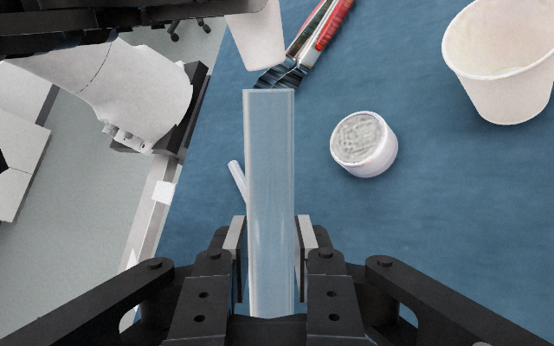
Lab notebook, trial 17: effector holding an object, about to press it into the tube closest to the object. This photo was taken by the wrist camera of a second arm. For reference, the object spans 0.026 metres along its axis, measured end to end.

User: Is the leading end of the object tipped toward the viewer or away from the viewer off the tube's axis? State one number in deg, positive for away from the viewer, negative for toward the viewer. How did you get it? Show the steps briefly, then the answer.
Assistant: If it were straight, the object would be seen about 94° from end-on
It's seen about 83° from end-on
Its back end leans 94 - 83 = 11° toward the viewer, so its leading end points away from the viewer
So: 11

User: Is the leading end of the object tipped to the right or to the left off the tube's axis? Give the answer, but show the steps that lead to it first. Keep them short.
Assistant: Leading end at (266, 65)
10 mm back along its center line: (259, 37)
If it were straight, that would be at (266, 36)
The difference has a component of 6.8 px to the left
At about 2.76 px/mm, that's 6.8 / 2.76 = 2.5 mm
Its back end leans asin(2.5 / 10) = 14° that way, so its leading end points to the right
So: right

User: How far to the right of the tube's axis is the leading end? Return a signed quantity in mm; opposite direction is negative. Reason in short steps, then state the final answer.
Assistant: Leading end at (266, 65), tube at (268, 88)
Gap along the axis ≈ 8.5 mm
Pushed straight in, it lands at (266, 89)
Its miss has a component of 1.4 px to the left
Scale that way ≈ 2.56 px/mm
Offset = 1.4 / 2.56 = 0.5 mm
So: -0.5
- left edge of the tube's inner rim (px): (245, 89)
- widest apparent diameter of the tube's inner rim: 46 px
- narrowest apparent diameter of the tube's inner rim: 0 px
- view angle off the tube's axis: 90 degrees
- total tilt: 18 degrees
